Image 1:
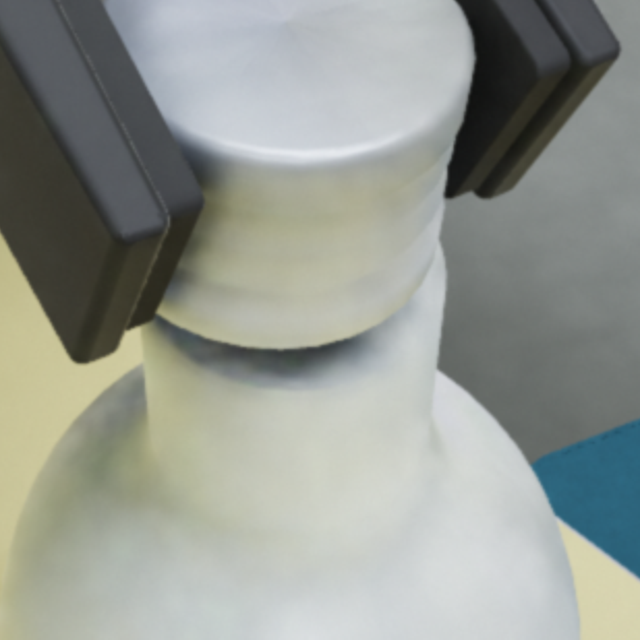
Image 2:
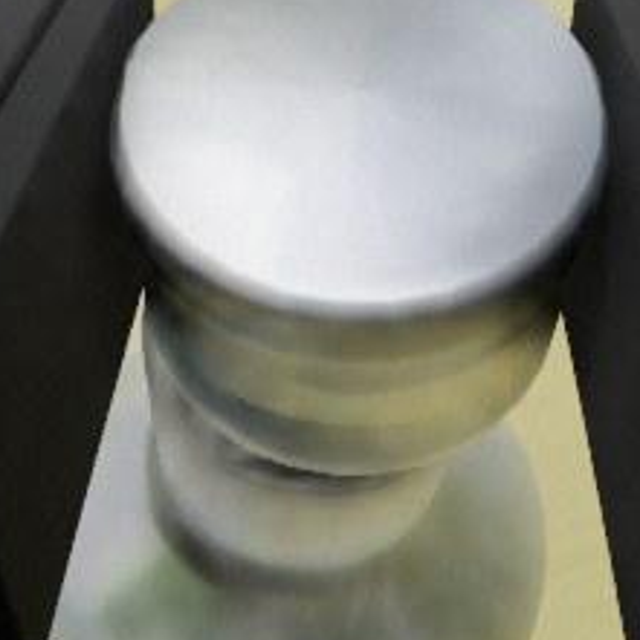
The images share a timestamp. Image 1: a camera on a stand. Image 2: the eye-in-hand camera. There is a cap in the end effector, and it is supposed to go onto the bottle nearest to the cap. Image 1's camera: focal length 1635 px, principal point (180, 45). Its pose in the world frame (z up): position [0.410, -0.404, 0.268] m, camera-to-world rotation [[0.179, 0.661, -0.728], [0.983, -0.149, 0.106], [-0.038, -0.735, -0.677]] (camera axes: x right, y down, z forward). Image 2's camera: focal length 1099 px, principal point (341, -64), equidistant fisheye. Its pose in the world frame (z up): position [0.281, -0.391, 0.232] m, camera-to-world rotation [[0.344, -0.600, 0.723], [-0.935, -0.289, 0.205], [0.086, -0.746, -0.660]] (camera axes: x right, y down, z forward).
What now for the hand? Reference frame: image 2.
Tilt the cap's rear end 4 degrees to the right, pivoting on its bottom. Shift the cap 2.1 mm to the left and 0.5 mm away from the viewer. Then guide it straight on.
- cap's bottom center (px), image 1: (265, 220)
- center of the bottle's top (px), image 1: (290, 266)
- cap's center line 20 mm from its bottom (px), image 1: (283, 44)
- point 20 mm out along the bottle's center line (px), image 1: (291, 104)
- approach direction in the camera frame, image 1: [0.04, 0.74, 0.68]
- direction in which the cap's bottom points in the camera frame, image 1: [-0.03, 0.74, 0.67]
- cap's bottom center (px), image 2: (352, 296)
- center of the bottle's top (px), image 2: (317, 327)
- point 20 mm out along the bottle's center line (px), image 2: (340, 178)
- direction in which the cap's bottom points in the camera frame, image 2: [-0.02, 0.76, 0.64]
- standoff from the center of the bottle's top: 6.6 mm
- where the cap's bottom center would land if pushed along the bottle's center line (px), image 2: (344, 337)
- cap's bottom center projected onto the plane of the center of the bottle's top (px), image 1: (265, 270)
